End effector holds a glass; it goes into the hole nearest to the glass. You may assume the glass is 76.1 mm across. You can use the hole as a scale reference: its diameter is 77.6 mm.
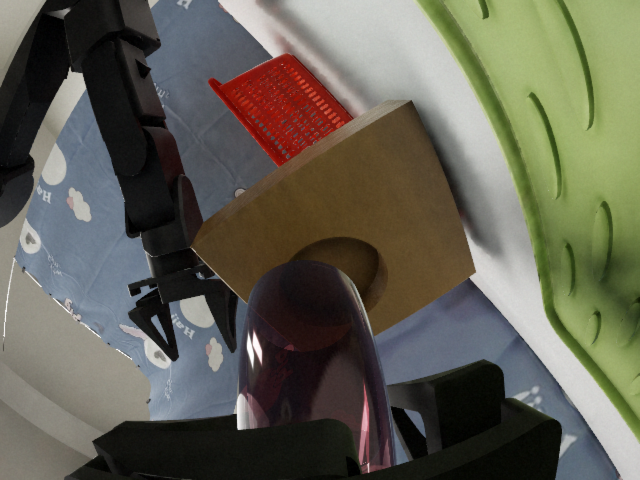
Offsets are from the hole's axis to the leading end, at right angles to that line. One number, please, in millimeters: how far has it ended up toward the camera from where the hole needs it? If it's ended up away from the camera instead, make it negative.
-5.7 mm
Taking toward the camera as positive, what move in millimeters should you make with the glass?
5.7 mm
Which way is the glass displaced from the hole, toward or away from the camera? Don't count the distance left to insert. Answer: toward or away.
away
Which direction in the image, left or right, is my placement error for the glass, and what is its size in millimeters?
Left, 24.0 mm
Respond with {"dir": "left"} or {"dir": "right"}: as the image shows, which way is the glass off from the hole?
{"dir": "left"}
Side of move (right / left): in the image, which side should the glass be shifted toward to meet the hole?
Right
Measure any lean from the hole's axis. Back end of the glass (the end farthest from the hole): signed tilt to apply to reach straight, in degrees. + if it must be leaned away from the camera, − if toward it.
9.0°
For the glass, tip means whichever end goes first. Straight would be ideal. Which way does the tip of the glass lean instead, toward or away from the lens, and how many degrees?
Away from the lens, 9.0°
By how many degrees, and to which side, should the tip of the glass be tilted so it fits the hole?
1.6° to the left
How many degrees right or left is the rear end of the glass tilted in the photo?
1.6° left.
